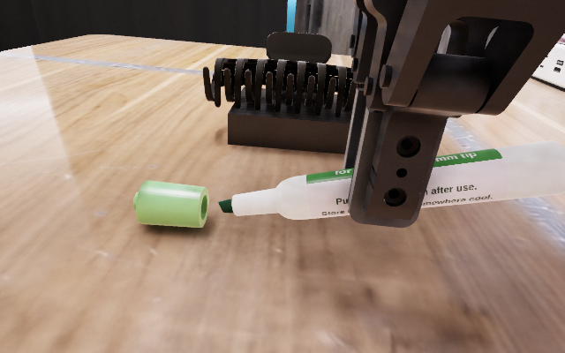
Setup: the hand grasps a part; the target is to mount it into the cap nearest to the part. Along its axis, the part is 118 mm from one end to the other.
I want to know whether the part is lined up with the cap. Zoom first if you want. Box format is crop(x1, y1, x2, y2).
crop(160, 140, 290, 270)
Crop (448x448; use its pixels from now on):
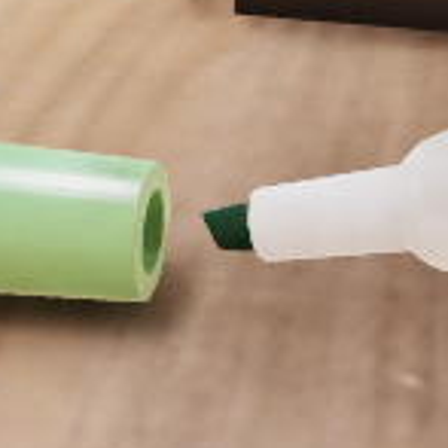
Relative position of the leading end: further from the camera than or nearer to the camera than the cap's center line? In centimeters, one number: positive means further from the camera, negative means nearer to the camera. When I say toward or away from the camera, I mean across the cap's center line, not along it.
-0.2
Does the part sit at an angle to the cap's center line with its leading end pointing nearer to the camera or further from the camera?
further
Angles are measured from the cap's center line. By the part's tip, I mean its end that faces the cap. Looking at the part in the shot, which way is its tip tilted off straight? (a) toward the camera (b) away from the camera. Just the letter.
b
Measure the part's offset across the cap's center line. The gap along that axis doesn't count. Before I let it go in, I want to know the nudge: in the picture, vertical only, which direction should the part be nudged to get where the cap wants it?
Down
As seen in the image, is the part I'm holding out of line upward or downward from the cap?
upward
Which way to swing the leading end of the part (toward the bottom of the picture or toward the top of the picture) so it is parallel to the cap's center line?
up
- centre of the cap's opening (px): [153, 231]
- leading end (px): [201, 225]
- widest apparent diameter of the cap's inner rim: 87 px
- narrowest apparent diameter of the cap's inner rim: 20 px
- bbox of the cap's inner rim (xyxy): [141, 188, 163, 274]
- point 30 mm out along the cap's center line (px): [420, 256]
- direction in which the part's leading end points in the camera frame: [-0.98, 0.13, 0.14]
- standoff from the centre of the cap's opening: 0.6 cm
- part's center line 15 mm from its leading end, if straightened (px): [336, 237]
